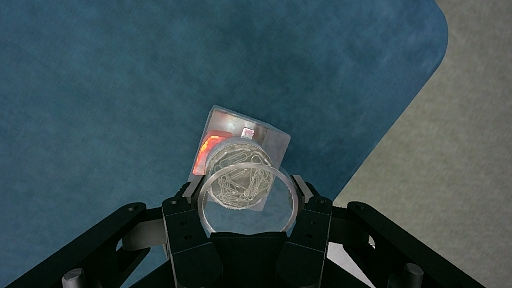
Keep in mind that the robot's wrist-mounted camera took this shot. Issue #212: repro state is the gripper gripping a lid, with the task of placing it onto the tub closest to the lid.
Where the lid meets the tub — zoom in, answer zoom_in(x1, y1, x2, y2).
zoom_in(180, 110, 330, 260)
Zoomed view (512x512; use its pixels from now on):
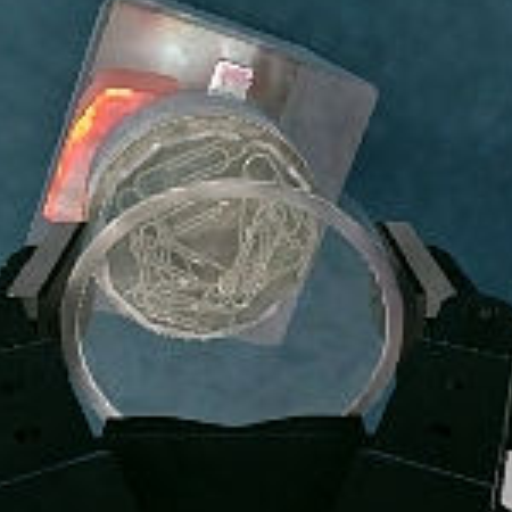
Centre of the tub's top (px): (209, 238)
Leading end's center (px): (233, 297)
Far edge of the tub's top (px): (239, 333)
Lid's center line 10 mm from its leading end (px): (233, 330)
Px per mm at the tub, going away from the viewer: 3.8
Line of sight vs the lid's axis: 35°
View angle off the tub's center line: 24°
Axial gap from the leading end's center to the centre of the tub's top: 35.7 mm
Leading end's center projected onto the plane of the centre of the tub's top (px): (210, 227)
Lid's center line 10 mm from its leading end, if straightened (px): (242, 324)
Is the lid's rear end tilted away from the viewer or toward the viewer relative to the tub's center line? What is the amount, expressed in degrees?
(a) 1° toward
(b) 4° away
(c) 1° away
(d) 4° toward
b
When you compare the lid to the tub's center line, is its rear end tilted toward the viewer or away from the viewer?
Away
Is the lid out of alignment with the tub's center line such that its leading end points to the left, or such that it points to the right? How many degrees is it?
10° right
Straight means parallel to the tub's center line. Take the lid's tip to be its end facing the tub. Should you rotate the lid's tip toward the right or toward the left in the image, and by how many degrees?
Toward the left, 10°
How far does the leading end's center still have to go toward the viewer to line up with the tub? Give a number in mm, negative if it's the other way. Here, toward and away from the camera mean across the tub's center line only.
-2.6
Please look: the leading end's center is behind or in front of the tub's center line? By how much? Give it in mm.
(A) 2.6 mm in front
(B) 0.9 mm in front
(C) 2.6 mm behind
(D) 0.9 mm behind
A
